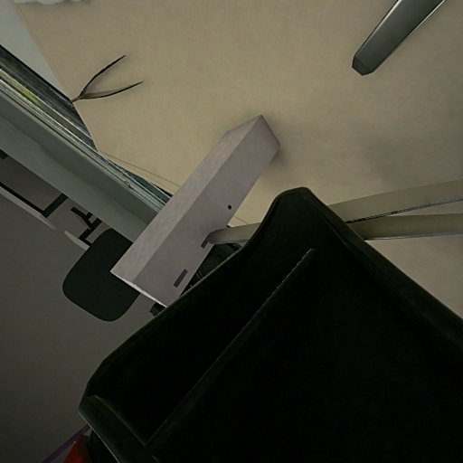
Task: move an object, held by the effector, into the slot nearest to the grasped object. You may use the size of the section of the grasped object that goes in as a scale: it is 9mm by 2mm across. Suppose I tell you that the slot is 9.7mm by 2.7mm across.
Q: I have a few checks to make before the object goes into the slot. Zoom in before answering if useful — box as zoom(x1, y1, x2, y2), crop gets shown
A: zoom(170, 200, 270, 300)
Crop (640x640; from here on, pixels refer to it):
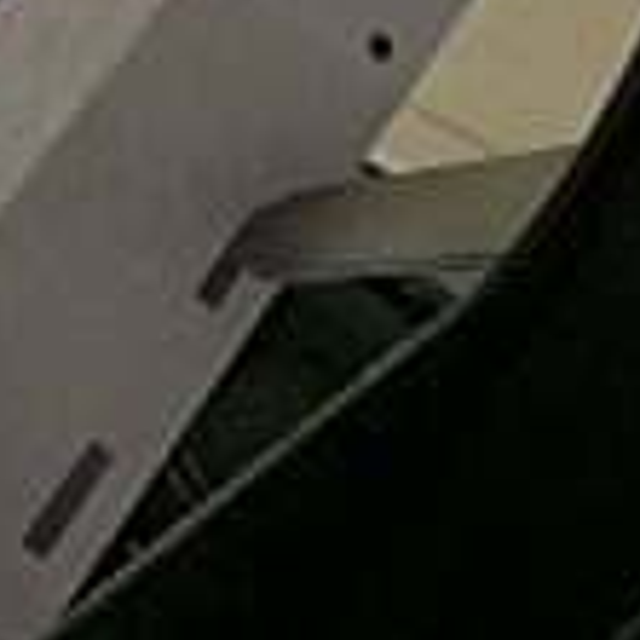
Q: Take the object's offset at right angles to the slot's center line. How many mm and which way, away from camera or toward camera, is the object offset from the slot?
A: 3.0 mm toward the camera.
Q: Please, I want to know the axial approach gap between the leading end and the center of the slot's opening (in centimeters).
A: 0.57
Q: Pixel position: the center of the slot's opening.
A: (235, 257)
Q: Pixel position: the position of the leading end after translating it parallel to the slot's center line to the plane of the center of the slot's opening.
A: (205, 238)
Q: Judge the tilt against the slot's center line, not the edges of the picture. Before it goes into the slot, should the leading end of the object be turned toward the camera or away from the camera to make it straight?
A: away
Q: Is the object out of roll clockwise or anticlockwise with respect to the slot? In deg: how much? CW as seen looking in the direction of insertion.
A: 0.7 deg clockwise
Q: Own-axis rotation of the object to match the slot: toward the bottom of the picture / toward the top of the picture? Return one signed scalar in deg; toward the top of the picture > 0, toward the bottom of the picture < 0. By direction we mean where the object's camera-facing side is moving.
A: -0.7
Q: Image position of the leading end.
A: (244, 240)
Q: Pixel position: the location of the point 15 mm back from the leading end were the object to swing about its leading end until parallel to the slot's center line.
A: (361, 245)
